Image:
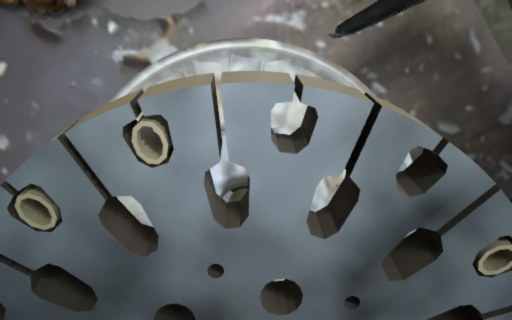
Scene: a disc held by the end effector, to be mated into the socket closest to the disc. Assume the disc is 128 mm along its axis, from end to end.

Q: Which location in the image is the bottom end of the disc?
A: [245, 204]
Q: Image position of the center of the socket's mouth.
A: [245, 215]
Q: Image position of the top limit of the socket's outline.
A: [245, 183]
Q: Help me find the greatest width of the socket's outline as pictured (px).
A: 66 px
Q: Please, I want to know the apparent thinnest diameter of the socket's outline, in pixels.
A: 64 px
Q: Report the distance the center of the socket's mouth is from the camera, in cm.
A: 19.4 cm
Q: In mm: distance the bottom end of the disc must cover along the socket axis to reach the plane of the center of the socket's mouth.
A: Unclear from nearly end-on: roughly 0 to 6 mm. A side view would settle it.
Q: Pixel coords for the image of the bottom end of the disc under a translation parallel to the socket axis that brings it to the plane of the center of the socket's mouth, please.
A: [245, 202]
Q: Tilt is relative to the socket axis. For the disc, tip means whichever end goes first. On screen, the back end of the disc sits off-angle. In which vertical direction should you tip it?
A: Up
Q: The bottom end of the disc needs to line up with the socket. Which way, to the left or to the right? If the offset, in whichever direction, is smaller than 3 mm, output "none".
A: none
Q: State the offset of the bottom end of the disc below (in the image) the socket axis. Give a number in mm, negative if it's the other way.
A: -5.1
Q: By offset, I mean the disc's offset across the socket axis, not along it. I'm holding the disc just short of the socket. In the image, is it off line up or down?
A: up
